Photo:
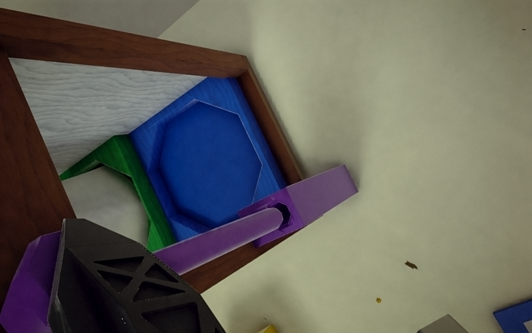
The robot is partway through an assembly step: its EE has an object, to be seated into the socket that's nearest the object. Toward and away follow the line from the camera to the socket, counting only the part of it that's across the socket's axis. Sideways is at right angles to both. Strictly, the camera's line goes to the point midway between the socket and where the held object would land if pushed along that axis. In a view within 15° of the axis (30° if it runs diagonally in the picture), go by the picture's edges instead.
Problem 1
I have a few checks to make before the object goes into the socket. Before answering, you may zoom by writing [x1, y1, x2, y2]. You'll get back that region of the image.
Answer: [200, 150, 330, 280]
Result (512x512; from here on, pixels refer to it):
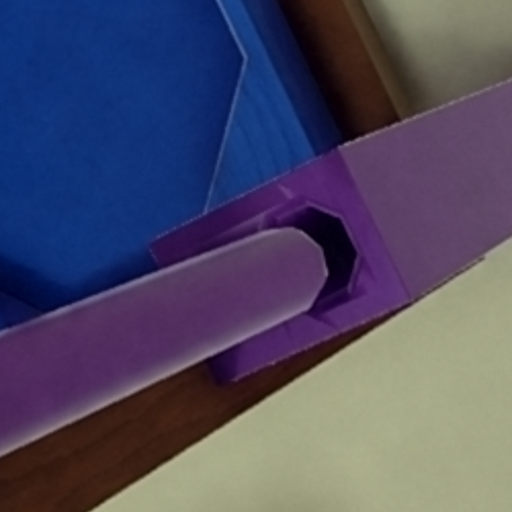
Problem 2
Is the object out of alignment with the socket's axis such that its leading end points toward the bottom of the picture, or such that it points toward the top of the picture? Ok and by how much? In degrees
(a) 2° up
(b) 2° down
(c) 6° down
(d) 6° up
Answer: b
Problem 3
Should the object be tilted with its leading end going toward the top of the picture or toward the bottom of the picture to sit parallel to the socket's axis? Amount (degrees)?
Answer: 2° up
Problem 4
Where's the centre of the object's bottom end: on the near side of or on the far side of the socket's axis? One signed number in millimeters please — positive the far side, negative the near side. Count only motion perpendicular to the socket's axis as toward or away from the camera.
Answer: -7
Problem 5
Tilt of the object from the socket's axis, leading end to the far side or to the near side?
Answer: near side
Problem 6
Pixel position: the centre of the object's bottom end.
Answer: [299, 264]
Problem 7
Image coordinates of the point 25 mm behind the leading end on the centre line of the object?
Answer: [178, 315]
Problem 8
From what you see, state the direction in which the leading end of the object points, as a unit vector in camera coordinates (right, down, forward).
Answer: [0.50, -0.11, 0.86]
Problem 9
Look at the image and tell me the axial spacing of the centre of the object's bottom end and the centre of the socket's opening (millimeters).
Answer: 14
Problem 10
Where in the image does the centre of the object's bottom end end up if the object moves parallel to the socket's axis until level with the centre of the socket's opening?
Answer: [352, 237]
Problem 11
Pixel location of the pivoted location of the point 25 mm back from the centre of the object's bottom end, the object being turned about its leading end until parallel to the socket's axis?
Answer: [188, 320]
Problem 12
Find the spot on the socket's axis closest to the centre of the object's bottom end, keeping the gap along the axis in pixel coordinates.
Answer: [252, 283]
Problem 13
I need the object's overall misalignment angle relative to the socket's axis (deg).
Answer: 3
